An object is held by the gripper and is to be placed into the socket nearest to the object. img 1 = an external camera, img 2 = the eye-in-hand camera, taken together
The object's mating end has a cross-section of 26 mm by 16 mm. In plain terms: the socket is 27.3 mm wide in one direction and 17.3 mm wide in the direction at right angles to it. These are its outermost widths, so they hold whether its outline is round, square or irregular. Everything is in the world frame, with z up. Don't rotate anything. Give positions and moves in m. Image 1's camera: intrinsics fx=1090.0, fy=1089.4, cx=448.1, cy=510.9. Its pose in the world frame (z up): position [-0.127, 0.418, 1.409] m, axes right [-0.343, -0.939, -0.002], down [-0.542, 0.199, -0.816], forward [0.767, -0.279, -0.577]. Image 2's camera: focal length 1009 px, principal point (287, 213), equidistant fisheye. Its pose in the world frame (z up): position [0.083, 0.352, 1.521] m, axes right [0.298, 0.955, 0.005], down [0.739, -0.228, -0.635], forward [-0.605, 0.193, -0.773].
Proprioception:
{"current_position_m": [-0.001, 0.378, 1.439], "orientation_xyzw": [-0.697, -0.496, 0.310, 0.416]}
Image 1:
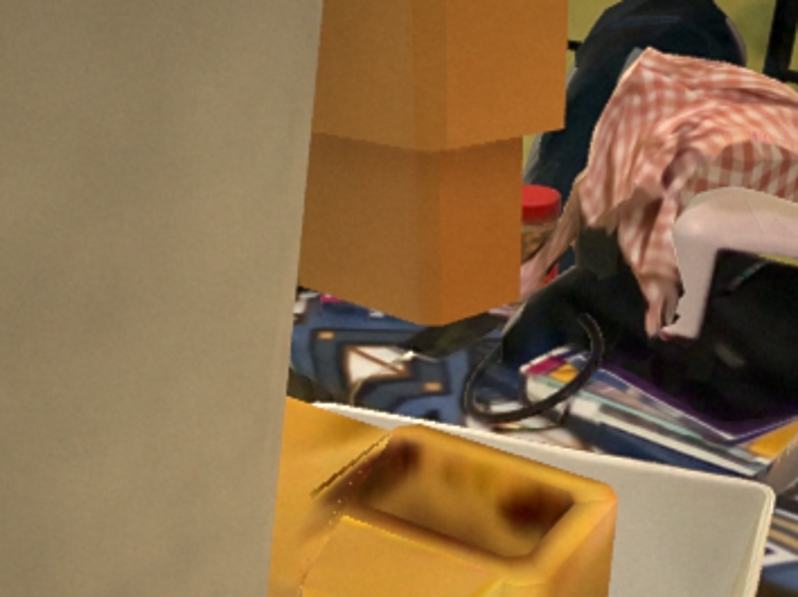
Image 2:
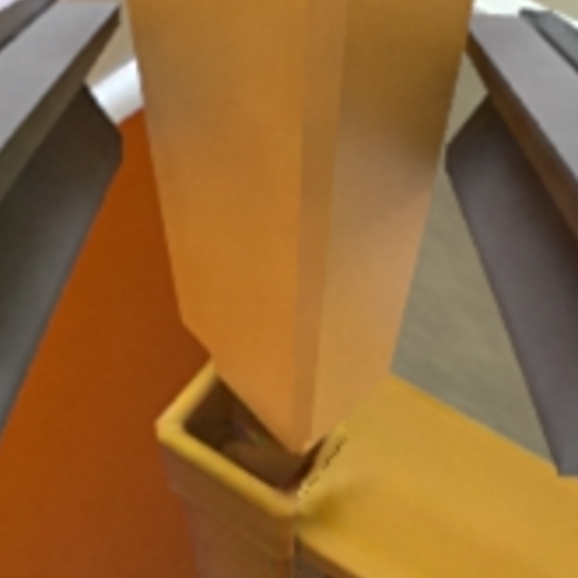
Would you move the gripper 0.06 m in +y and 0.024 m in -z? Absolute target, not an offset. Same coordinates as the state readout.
[-0.001, 0.438, 1.415]
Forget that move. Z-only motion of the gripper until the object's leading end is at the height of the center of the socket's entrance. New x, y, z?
[-0.001, 0.378, 1.411]
